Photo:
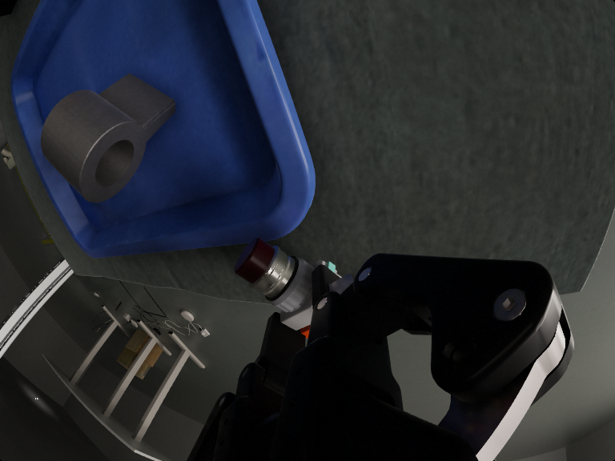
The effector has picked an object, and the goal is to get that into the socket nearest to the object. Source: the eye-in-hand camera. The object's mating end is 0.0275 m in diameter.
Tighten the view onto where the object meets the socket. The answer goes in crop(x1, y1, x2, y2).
crop(0, 30, 340, 370)
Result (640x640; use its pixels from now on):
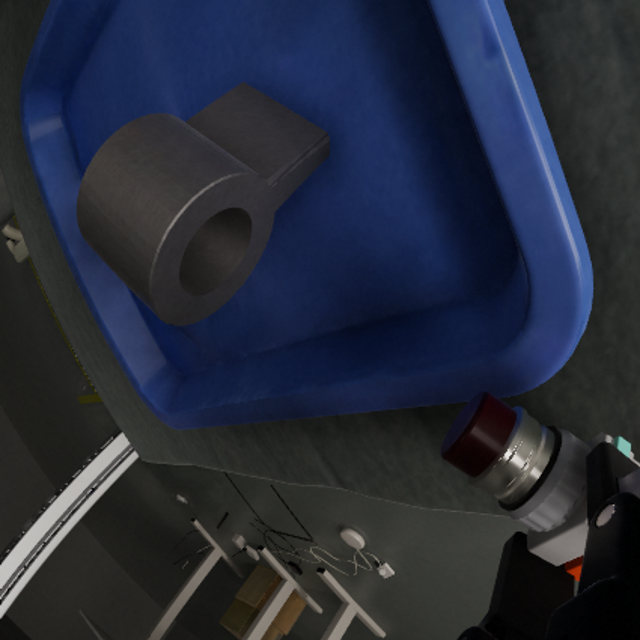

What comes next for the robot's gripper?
Swing the object's rear end 11° closer to the camera, pivoting on its leading end. Move the object 2.5 mm down in the image and 0.7 mm farther from the camera. Then push it straight in.

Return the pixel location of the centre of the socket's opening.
(216, 252)

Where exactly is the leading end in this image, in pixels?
(460, 422)

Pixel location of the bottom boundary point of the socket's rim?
(188, 294)

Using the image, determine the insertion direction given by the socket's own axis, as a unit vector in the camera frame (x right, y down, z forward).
[-0.82, -0.56, -0.13]

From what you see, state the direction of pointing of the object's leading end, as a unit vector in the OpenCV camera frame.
[-0.75, -0.57, -0.32]

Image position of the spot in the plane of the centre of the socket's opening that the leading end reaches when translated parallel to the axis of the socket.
(220, 244)

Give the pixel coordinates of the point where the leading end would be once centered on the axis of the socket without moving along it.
(455, 430)

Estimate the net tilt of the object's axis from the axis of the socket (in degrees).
11°
